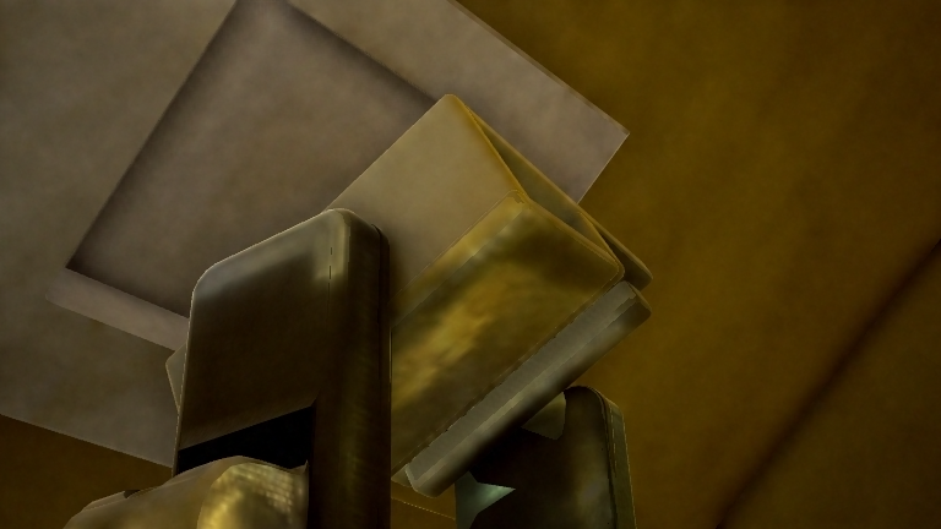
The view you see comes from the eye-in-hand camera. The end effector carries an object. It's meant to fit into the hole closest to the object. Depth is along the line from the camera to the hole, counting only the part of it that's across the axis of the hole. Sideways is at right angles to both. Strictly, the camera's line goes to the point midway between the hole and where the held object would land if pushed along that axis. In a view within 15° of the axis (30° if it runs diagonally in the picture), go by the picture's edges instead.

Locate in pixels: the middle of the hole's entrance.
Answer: [296, 220]
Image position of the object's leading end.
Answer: [420, 306]
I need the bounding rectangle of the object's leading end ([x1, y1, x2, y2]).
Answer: [160, 86, 642, 469]
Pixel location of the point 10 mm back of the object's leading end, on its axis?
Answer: [451, 366]
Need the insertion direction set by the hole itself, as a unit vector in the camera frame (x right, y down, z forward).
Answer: [-0.43, -0.46, 0.78]
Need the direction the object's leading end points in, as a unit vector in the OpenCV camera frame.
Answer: [-0.38, -0.63, 0.67]
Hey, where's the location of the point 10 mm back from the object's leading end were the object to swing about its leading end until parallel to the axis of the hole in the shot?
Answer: [456, 351]
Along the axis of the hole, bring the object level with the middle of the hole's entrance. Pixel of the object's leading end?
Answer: [366, 238]
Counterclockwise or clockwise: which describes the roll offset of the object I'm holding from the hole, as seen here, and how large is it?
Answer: Clockwise, 7°.
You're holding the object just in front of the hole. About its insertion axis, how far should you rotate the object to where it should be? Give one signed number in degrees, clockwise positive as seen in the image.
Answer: -7°
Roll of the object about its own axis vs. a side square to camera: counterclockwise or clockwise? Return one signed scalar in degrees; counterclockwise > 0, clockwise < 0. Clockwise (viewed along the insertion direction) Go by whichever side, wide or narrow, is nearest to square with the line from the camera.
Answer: 21
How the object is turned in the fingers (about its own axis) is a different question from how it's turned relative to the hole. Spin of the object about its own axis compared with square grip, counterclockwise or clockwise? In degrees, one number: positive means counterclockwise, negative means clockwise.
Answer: 1
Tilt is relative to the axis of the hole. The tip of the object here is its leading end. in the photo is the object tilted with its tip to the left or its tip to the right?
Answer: right
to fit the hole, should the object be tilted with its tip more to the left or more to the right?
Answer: left
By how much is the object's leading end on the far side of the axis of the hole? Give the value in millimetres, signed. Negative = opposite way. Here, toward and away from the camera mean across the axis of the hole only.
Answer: 8.5
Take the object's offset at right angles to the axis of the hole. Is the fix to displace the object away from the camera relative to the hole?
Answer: No
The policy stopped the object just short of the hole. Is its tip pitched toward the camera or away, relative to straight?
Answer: Its tip is pitched toward the camera.
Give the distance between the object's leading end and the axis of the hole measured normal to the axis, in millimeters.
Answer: 10.3
